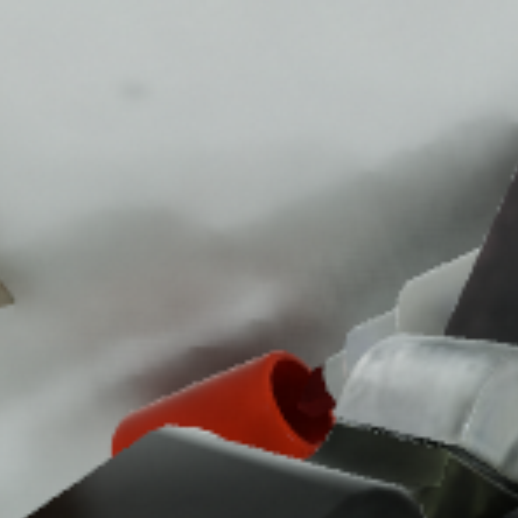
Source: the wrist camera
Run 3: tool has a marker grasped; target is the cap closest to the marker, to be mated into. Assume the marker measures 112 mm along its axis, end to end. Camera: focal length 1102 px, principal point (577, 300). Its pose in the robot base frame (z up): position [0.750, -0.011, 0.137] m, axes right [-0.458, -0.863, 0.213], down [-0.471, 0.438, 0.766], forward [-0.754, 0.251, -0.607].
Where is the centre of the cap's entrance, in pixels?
(302, 401)

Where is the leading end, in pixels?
(305, 402)

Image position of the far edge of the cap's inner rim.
(322, 390)

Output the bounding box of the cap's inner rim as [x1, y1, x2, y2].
[270, 359, 331, 444]

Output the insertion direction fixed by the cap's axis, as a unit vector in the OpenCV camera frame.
[-0.86, 0.44, 0.25]

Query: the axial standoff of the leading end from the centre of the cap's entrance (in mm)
0.4 mm

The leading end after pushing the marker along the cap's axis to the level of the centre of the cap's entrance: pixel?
(302, 404)

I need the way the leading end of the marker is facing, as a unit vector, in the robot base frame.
[-0.03, 0.99, -0.12]

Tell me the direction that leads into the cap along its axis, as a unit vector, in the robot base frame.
[0.00, 1.00, 0.00]

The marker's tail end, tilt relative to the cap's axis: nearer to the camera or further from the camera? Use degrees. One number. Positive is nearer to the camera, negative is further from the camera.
6

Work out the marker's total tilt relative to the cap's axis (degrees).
7 degrees
